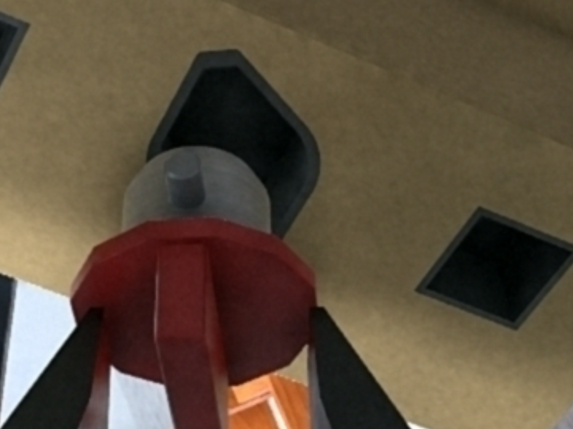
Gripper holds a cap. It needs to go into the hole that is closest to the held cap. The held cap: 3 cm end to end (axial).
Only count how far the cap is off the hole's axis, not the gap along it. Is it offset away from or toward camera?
Toward

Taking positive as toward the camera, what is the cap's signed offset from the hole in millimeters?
+1.8 mm

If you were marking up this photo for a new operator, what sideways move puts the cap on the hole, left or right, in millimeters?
Right, 4.4 mm

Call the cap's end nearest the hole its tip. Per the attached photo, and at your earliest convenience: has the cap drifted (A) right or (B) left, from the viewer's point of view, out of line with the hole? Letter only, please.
B

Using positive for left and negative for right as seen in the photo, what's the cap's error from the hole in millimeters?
+4.4 mm

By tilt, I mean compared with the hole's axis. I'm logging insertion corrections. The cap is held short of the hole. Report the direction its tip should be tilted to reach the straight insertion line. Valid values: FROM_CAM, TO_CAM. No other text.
FROM_CAM

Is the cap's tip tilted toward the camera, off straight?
Yes.

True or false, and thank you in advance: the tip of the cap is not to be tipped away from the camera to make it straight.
False
